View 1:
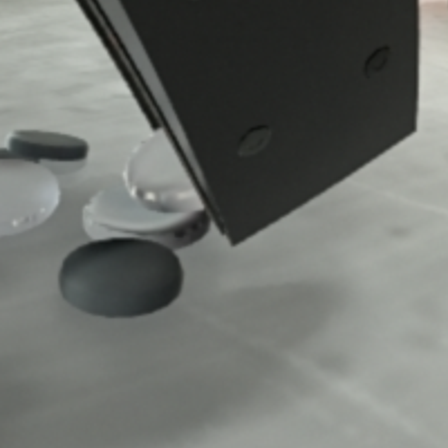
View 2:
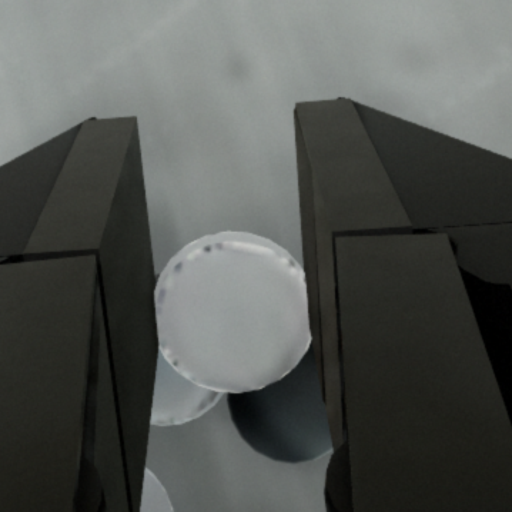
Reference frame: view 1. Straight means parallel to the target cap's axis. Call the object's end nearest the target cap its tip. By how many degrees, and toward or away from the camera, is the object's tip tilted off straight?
10.1 degrees, away from the camera.

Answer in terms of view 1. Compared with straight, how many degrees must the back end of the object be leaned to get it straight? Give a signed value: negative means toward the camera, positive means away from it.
+10.1°

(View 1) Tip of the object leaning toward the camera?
No

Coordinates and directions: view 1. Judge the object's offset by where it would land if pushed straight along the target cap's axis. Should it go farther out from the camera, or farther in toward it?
Farther out from the camera, 9 mm.

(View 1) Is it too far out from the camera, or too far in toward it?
Too far in toward the camera, 9 mm.

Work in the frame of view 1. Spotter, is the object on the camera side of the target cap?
Yes

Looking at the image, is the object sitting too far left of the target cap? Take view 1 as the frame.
No

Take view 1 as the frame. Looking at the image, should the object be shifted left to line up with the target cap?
Yes

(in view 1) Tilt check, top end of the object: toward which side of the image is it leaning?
Left
